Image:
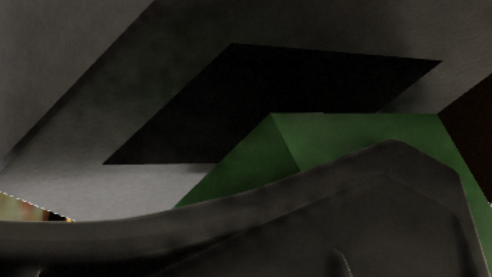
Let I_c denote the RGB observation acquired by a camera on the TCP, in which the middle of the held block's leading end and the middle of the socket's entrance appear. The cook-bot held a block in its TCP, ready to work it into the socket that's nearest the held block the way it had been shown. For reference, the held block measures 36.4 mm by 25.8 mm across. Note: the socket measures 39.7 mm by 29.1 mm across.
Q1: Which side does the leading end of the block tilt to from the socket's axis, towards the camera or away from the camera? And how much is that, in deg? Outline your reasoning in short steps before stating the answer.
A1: If it were straight, the block would be seen about 71° from end-on
It's seen about 70° from end-on
Its rear end leans 71 - 70 = 1° towards the camera, so its leading end points away from the camera
=> Away, 1°

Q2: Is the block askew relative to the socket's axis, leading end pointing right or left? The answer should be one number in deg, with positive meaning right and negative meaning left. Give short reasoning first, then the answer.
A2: Leading end at (303, 164)
10 mm back along its center line: (333, 224)
If it were straight, that would be at (328, 227)
The difference has a component of 6.4 px right
At about 7.11 px/mm, that's 6.4 / 7.11 = 0.9 mm
Its rear end leans asin(0.9 / 10) = 5° that way, so its leading end points left
=> -5

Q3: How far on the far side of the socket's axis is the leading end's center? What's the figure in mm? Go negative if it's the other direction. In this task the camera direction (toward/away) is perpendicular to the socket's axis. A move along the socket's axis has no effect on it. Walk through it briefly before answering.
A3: Leading end at (303, 164), socket at (278, 111)
Gap along the axis ≈ 3.9 mm
Pushed straight in, it lands at (293, 141)
Its miss has a component of 33.8 px away from the camera
Scale that way ≈ 2.61 px/mm
Offset = 33.8 / 2.61 = 13.0 mm
=> +13.0

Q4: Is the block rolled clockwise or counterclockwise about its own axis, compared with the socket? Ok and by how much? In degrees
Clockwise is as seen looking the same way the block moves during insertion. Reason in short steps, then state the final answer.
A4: Across its leading end, its midline runs from (250, 212) to (360, 113)
Matched to the socket, that would run from (252, 212) to (358, 113)
So it's rolled about 2° clockwise
=> Clockwise, 2°
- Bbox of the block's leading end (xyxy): [158, 112, 436, 220]
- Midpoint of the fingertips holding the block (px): (352, 215)
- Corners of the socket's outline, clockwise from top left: (101, 165), (231, 42), (443, 60), (312, 161)
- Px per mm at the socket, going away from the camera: 2.8
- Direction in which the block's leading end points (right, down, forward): [-0.43, -0.81, 0.39]
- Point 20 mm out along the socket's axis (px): (331, 244)
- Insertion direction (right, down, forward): [-0.35, -0.86, 0.38]
